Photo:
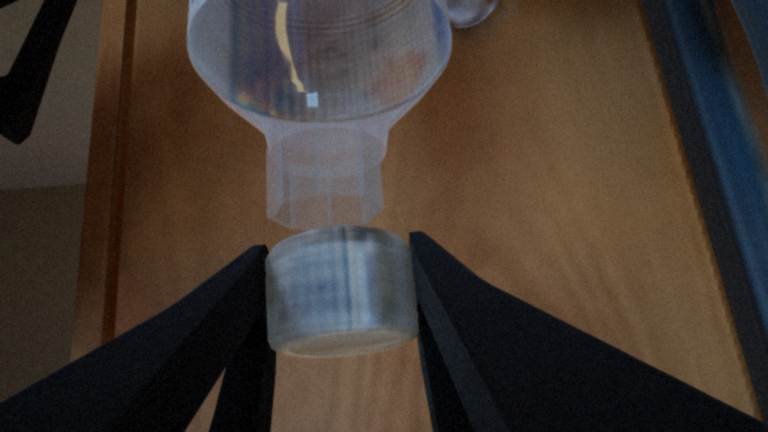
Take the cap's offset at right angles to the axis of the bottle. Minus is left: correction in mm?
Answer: -2.4 mm

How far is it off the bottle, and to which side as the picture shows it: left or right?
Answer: 2.4 mm to the right

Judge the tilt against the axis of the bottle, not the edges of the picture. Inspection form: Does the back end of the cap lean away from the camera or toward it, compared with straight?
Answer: The back end leans 4.1° toward the camera.

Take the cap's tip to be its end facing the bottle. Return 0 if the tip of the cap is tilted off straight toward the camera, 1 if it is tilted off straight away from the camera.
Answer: 1

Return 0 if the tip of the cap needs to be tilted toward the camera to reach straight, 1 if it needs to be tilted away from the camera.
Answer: 0
